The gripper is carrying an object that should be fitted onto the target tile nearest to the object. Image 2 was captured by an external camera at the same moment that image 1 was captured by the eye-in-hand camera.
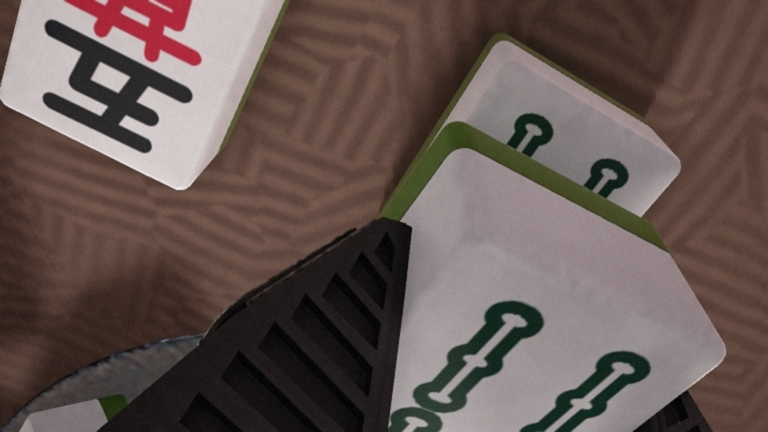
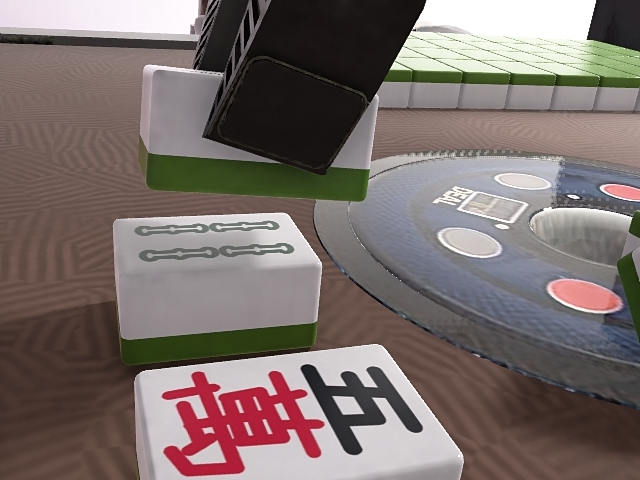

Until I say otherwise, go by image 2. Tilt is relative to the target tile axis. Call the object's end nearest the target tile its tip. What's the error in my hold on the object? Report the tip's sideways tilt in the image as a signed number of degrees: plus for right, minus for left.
-3°

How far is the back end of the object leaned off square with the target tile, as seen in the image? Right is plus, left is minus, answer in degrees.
3°

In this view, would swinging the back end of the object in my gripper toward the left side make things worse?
No

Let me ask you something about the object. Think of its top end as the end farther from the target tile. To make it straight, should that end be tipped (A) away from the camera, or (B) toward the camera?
B

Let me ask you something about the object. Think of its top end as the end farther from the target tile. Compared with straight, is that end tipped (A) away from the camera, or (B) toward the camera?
A

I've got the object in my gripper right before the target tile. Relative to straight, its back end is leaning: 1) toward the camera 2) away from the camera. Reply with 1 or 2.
2

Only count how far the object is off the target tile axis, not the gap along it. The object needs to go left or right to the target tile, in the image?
Left

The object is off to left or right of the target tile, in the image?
Right

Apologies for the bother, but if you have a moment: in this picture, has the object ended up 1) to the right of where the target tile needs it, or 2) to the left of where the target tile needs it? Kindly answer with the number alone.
1

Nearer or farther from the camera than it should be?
nearer

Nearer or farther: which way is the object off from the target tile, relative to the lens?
Nearer

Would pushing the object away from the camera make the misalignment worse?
No
